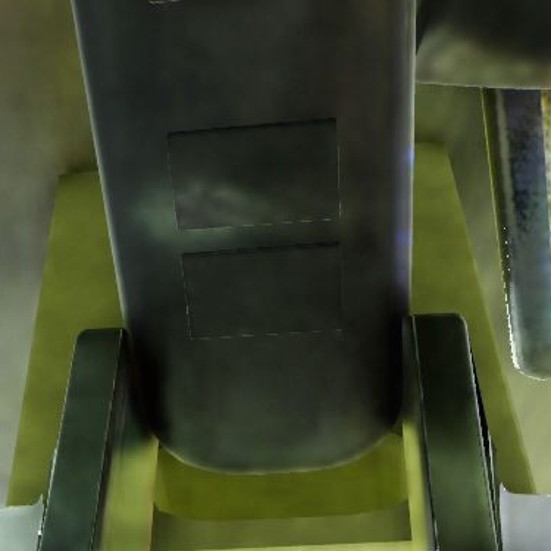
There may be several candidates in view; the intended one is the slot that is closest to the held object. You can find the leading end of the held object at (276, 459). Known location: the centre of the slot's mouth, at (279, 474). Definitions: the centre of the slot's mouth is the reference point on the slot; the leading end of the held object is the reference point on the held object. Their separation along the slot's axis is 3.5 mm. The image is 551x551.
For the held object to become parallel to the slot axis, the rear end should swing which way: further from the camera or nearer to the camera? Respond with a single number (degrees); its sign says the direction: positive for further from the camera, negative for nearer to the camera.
-11.6
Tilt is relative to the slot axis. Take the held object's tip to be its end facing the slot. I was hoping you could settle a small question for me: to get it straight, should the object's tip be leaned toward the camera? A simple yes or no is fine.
No
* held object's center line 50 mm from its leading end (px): (250, 127)
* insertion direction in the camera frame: [0.13, 0.69, 0.71]
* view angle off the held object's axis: 49.3°
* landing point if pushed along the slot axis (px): (277, 474)
